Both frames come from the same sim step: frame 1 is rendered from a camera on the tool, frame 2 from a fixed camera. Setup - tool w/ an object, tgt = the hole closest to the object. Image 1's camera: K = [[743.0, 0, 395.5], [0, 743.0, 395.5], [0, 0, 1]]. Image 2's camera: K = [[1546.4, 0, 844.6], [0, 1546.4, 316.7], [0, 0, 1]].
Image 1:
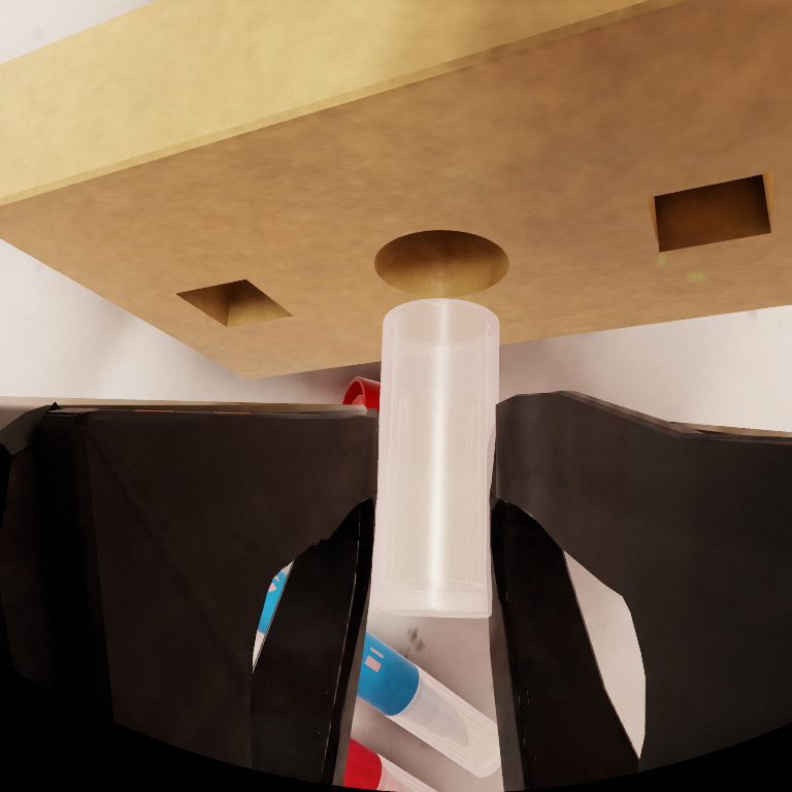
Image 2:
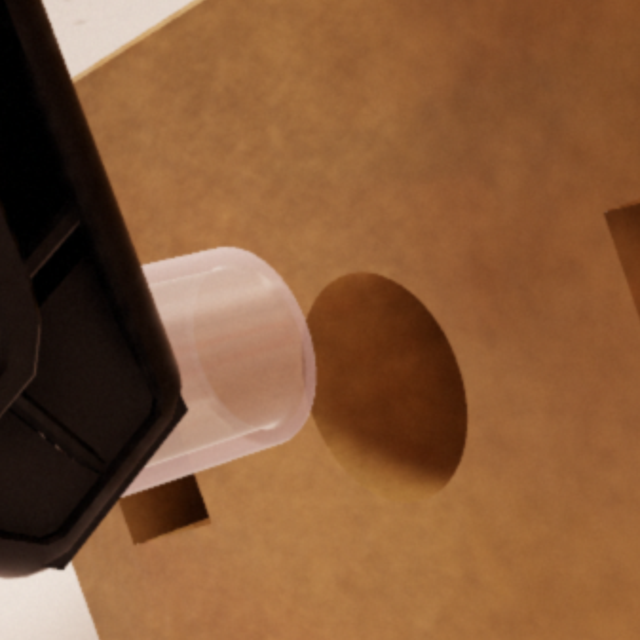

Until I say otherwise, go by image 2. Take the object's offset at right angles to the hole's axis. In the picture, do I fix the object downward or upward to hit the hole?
Fix it downward in the picture.

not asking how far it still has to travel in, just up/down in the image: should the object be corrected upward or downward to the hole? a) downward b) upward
a

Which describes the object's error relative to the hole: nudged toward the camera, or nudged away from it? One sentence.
It's nudged toward the camera.

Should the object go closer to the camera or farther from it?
Farther
